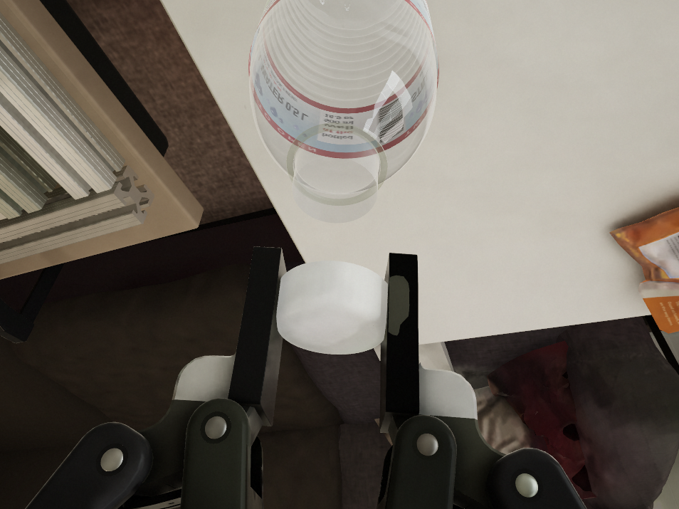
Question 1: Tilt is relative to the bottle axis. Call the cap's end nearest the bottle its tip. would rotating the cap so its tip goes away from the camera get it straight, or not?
yes
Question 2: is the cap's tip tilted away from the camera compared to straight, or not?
no
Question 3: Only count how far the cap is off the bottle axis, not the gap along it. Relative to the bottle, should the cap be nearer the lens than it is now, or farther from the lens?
Nearer
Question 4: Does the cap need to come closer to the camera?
Yes.
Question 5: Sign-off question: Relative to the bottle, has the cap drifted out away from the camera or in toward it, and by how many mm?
Out away from the camera, 14.0 mm
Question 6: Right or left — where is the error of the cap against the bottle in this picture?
Right
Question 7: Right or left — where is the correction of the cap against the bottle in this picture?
Left
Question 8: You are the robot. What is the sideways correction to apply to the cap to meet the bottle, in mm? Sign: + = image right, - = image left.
-1.8 mm
